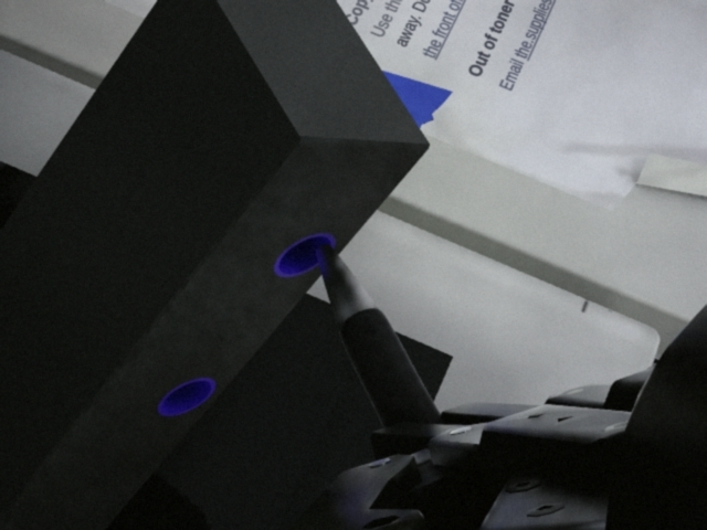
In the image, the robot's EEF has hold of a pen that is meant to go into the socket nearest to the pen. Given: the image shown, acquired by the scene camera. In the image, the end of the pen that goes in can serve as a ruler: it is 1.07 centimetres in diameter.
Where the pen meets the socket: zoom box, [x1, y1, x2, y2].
[210, 170, 460, 420]
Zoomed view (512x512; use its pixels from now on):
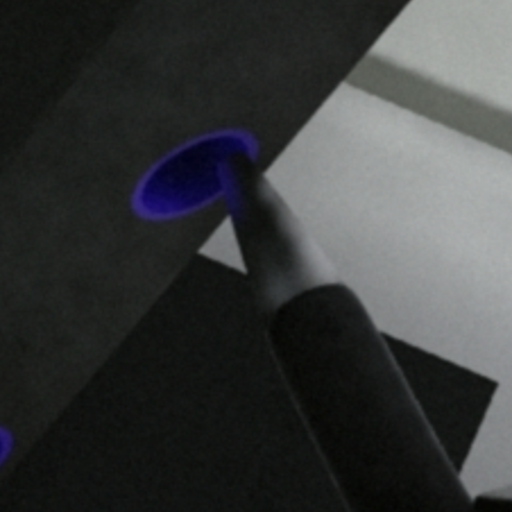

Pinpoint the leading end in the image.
(231,161)

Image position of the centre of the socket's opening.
(195,175)

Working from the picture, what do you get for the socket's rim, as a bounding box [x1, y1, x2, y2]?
[141, 136, 248, 213]

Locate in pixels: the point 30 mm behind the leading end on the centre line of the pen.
(355,402)

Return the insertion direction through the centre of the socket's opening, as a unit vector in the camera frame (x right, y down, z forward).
[-0.46, -0.77, 0.44]

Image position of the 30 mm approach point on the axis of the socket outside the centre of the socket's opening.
(332,407)

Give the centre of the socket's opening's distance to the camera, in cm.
37.4 cm

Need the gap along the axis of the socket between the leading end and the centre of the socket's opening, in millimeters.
2.8 mm

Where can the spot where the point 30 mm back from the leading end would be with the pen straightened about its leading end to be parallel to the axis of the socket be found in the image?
(372,396)

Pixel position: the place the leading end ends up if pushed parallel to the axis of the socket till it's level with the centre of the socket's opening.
(219,140)

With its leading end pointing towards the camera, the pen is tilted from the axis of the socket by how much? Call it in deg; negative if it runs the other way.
-1.1

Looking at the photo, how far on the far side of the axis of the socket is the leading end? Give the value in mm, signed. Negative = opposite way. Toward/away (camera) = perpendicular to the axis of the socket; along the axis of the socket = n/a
-3.9

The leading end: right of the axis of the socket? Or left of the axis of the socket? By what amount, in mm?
Right, 3.9 mm

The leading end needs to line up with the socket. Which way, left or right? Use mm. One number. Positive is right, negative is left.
-3.9

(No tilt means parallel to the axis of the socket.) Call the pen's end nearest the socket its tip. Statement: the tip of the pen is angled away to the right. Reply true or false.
true

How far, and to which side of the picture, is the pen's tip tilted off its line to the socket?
3.2° to the right
